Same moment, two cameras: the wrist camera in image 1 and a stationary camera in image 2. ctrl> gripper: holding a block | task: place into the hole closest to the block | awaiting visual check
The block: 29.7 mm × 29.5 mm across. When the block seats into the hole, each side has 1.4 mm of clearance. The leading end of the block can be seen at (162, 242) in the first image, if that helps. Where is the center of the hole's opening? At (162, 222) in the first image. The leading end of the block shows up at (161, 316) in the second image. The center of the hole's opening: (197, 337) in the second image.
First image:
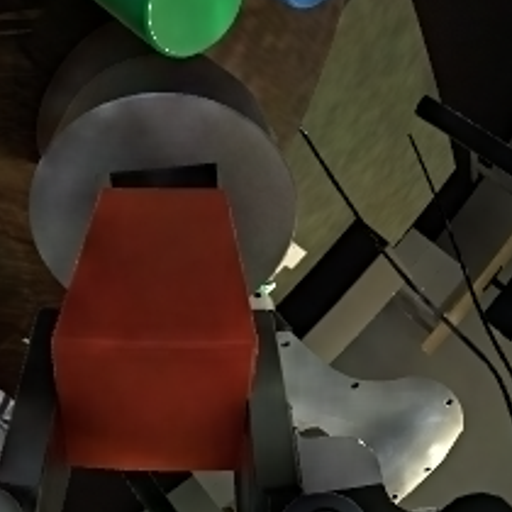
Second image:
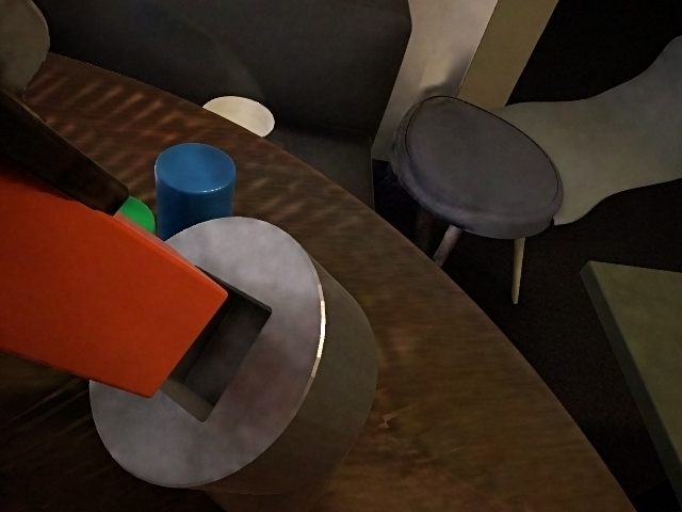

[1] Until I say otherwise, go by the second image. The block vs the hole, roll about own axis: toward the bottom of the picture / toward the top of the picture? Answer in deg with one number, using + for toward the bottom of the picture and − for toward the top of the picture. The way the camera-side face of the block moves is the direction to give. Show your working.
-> Across its leading end, its midline runs from (122, 366) to (198, 268)
Matched to the hole, that would run from (126, 370) to (195, 265)
So it's rolled about 6° toward the bottom of the picture
So: 6

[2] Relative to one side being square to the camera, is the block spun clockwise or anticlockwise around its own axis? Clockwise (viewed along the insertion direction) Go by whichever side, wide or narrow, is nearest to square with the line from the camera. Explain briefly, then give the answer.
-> Across its leading end, its midline runs from (122, 366) to (198, 268)
Square to the camera, that would run from (128, 372) to (191, 264)
So it's rolled about 11° clockwise
So: Clockwise

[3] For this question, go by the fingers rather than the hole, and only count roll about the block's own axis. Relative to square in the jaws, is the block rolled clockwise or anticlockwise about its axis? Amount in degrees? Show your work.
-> Across its leading end, its midline runs from (122, 366) to (198, 268)
Square in the fingers, that would run from (122, 366) to (198, 268)
So it's rolled about 0°
So: 0°

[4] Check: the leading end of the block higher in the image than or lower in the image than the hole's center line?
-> Higher

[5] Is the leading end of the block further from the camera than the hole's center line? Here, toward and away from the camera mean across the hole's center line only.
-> Yes

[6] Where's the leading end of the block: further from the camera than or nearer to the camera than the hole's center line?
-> Further

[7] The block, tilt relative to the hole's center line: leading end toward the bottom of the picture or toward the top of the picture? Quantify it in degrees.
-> Down, 1°

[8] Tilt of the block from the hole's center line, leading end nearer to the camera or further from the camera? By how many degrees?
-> Nearer, 5°

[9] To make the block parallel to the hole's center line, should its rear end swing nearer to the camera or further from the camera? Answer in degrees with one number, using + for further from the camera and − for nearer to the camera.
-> -5
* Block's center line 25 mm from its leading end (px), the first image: (159, 298)
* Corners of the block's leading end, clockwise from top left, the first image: (100, 185), (226, 187), (220, 293), (103, 291)
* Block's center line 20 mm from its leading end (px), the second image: (96, 284)
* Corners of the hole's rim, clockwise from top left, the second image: (192, 263), (274, 309), (203, 424), (126, 363)
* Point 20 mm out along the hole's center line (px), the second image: (146, 312)
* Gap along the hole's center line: 13.2 mm
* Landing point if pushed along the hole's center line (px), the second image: (193, 332)
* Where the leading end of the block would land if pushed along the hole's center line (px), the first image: (163, 216)

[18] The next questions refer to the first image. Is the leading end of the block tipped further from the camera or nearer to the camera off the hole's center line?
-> Further

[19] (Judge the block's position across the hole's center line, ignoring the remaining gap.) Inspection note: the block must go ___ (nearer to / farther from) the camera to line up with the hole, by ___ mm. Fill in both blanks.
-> Farther from, 2.1 mm

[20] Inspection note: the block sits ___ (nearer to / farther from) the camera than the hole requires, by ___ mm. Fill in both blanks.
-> Nearer to, 2.1 mm
